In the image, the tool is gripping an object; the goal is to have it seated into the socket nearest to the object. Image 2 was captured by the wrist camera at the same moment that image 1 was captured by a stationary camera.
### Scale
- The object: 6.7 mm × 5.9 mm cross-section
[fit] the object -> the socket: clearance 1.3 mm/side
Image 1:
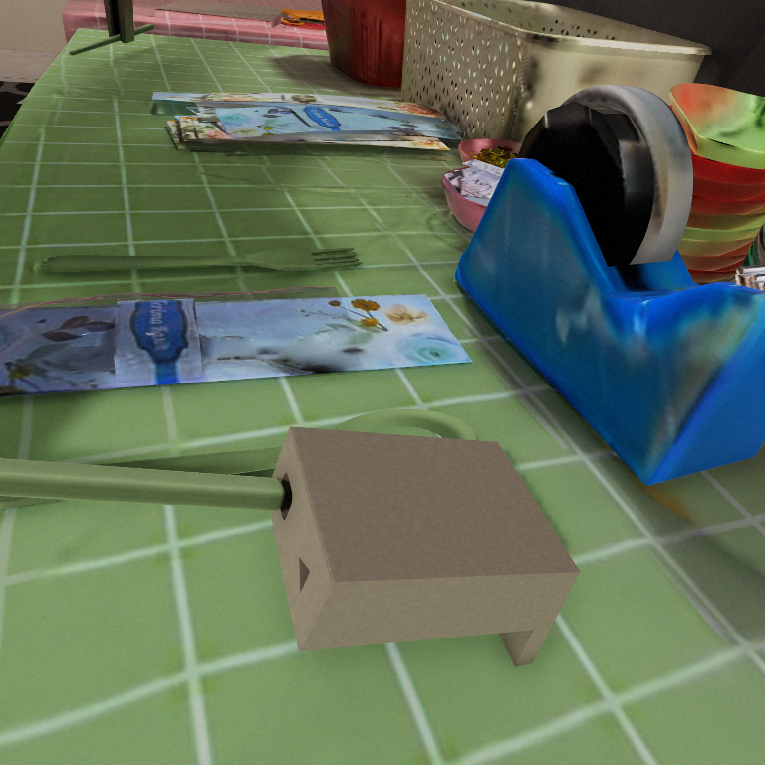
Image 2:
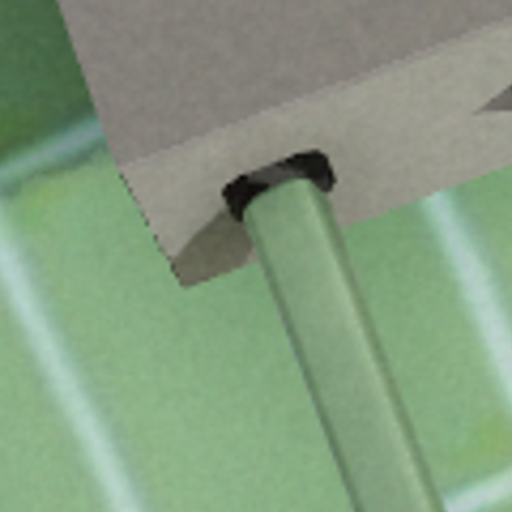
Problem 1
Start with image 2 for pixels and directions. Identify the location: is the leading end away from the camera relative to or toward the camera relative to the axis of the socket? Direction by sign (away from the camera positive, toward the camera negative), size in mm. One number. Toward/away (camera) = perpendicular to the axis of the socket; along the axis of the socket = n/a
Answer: 0
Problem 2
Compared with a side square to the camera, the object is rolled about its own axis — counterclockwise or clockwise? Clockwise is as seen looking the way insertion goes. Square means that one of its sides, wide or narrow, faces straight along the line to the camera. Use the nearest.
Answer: Counterclockwise
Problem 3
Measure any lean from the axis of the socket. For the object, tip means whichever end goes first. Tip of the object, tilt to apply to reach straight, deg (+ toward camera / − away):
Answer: 3.5°
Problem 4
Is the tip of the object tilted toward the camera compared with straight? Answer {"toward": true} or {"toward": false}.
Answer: {"toward": false}
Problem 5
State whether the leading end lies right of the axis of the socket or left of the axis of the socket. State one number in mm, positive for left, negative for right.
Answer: 0
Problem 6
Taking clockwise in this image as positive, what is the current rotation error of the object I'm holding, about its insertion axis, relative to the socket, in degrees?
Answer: -13.0°
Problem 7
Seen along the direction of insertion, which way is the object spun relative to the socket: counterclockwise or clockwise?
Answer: It's spun counterclockwise.
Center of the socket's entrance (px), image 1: [284, 496]
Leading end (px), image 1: [280, 494]
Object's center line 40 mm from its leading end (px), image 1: [89, 482]
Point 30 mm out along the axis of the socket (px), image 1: [146, 493]
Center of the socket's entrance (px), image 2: [279, 187]
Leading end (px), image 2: [282, 198]
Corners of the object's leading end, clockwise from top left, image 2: [232, 203], [302, 165], [331, 194], [262, 231]
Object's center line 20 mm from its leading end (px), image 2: [358, 399]
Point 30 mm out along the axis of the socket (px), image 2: [396, 501]
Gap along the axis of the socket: 1 mm
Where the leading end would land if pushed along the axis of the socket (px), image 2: [277, 186]
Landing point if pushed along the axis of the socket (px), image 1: [285, 495]
